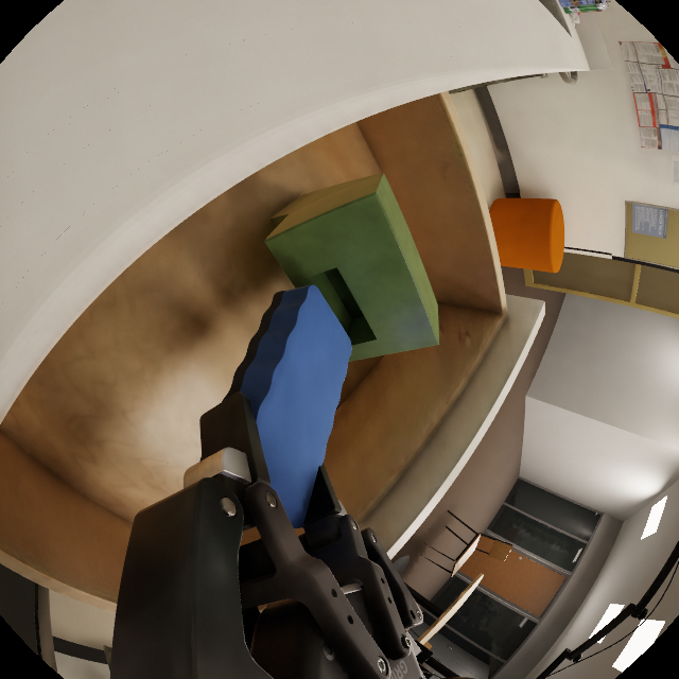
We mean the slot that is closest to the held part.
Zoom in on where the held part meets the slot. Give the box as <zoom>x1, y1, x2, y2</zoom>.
<zoom>160, 170, 520, 530</zoom>
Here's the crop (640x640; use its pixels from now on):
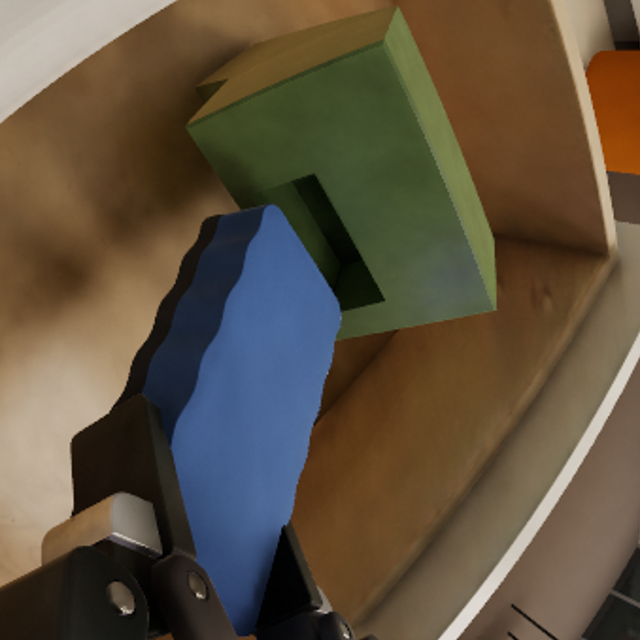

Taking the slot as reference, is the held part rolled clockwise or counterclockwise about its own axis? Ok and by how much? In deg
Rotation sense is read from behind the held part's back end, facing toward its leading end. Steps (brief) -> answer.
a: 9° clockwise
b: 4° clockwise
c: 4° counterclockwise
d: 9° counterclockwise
Across its leading end, its midline runs from (252, 266) to (312, 257)
Matched to the slot, that would run from (253, 268) to (311, 255)
So it's rolled about 4° clockwise
Answer: b

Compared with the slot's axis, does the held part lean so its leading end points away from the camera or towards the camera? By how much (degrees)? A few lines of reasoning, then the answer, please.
If it were straight, the held part would be seen about 44° from end-on
It's seen about 51° from end-on
Its back end leans 51 - 44 = 7° away from the camera, so its leading end points towards the camera
Answer: 7° towards

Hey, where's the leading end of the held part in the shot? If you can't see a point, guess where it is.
(281, 262)

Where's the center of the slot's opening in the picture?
(321, 251)

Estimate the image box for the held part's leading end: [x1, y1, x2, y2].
[213, 199, 342, 311]

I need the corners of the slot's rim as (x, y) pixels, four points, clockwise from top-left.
(249, 195), (314, 172), (386, 302), (327, 314)

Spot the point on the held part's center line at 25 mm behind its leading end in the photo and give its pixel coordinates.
(257, 326)

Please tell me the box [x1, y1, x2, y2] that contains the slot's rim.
[249, 172, 386, 314]

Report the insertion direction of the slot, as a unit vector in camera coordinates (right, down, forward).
[0.21, -0.69, 0.69]

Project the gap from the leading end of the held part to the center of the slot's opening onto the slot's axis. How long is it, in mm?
10.7 mm

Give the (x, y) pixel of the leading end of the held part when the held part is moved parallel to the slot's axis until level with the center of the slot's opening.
(290, 240)

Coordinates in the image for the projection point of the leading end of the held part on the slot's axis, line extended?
(314, 273)

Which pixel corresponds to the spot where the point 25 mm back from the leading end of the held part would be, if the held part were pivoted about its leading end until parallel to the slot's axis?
(257, 320)
